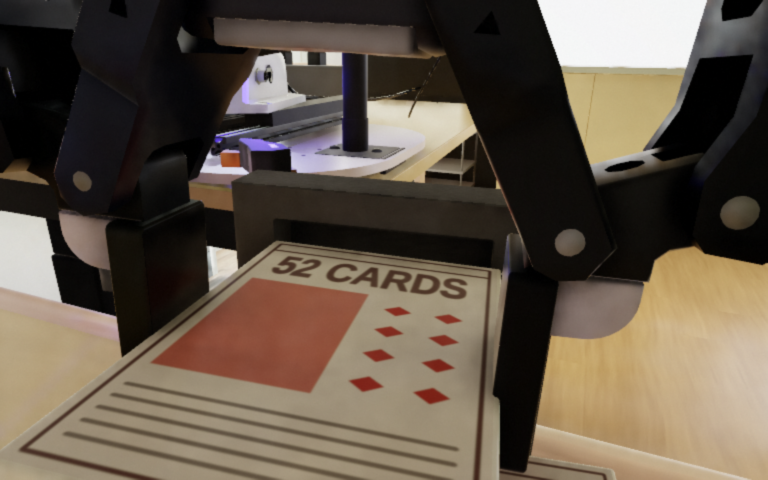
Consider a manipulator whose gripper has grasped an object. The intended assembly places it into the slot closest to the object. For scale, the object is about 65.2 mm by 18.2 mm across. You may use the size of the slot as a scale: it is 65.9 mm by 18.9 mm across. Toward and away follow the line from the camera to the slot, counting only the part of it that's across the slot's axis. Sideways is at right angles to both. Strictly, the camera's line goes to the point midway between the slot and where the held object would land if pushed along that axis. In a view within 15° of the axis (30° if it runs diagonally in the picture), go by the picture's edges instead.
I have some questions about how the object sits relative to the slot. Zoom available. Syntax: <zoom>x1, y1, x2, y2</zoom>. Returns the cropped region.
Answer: <zoom>150, 20, 610, 480</zoom>
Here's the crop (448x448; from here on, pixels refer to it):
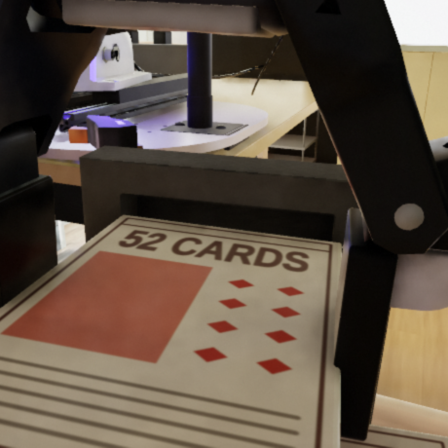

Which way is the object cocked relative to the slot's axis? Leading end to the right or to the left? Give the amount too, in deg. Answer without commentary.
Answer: 1 degree right

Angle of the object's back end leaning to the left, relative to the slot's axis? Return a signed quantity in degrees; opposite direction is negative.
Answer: 1

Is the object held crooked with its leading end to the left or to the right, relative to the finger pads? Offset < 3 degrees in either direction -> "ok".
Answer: ok

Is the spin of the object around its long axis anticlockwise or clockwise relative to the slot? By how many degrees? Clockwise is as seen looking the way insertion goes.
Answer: 1 degree clockwise

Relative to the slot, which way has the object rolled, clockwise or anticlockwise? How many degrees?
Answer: 1 degree clockwise

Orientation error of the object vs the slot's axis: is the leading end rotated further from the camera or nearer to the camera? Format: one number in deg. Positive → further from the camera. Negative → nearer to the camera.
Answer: 1

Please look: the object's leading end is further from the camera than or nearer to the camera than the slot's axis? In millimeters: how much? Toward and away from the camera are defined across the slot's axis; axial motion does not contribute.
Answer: 3.2 mm further

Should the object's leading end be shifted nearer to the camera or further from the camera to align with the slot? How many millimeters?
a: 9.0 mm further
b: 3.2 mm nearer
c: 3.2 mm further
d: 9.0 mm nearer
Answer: b
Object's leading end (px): [225, 256]
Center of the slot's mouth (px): [222, 232]
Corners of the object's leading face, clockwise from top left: [122, 213], [342, 242], [334, 300], [123, 268]
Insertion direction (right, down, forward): [0.21, -0.33, 0.92]
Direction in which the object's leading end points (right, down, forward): [0.22, -0.32, 0.92]

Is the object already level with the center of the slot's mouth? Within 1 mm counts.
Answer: No
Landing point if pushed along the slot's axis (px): [230, 247]
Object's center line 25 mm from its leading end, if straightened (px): [204, 297]
